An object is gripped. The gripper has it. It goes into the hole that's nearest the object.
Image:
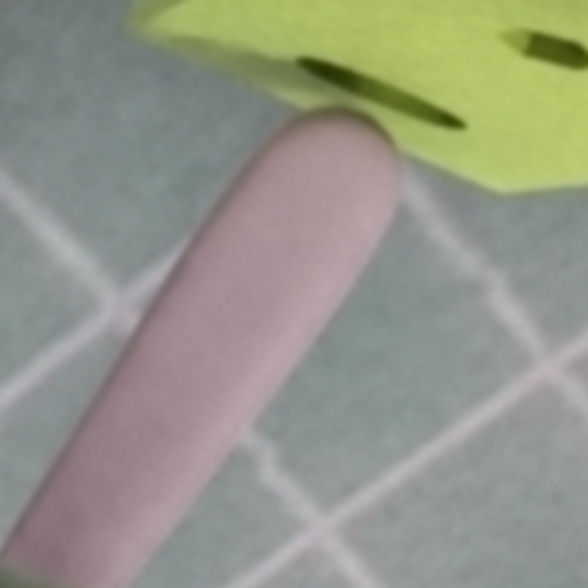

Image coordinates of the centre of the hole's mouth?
(380, 93)
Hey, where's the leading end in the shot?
(371, 115)
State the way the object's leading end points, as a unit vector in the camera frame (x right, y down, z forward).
[0.51, -0.80, -0.31]
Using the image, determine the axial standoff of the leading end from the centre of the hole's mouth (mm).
2.4
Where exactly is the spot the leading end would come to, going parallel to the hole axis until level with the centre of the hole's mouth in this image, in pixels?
(380, 92)
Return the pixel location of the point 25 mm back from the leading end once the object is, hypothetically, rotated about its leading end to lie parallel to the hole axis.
(276, 353)
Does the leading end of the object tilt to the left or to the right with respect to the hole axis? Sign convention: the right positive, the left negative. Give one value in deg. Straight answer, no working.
13.6
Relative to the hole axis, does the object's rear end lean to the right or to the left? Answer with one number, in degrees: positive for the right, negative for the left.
-13.6
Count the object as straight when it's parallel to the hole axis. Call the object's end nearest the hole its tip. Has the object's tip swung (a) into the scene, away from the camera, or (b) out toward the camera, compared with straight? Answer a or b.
b
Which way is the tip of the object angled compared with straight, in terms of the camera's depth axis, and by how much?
Toward the camera, 15.4°
